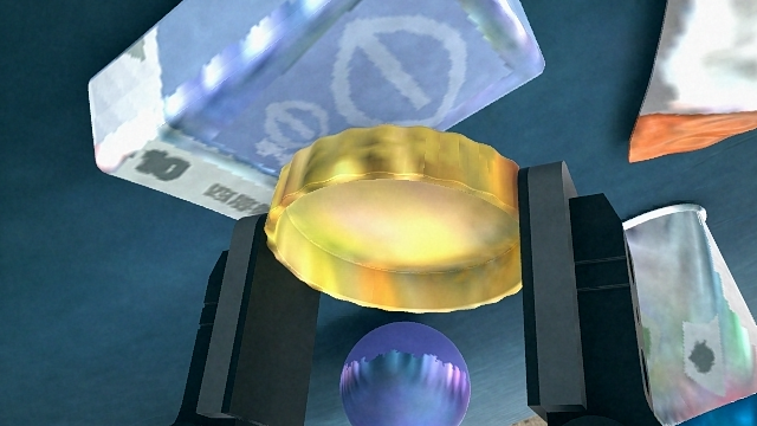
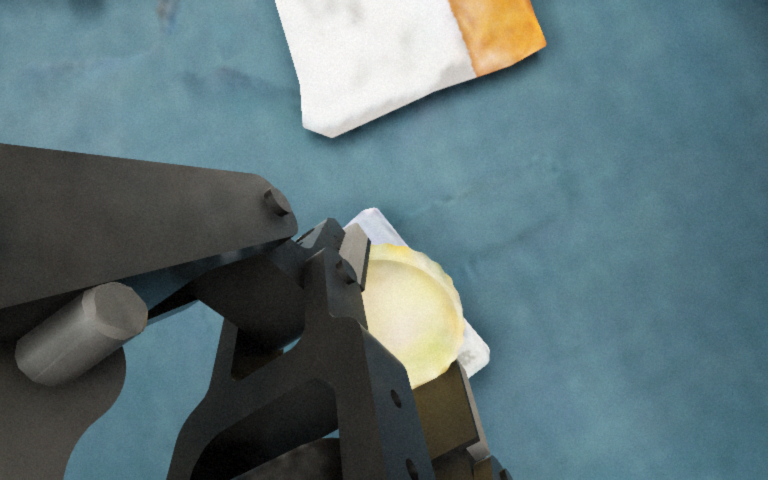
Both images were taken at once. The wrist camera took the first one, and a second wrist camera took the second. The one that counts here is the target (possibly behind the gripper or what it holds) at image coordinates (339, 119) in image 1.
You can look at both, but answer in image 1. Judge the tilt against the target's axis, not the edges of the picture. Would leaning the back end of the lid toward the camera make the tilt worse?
Yes
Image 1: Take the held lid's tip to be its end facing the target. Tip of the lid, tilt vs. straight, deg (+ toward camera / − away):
-8°
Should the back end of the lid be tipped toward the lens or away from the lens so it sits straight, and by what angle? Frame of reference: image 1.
Away from the lens, 8°
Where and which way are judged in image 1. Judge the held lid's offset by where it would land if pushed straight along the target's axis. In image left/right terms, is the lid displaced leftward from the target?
No
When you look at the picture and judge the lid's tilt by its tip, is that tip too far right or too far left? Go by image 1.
The tip is too far right.
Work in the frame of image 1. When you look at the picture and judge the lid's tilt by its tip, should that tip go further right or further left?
The tip should go further left.
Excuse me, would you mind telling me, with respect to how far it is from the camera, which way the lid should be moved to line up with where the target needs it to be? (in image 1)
Nearer the camera
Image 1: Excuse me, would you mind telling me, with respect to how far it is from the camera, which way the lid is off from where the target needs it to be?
Too far from the camera
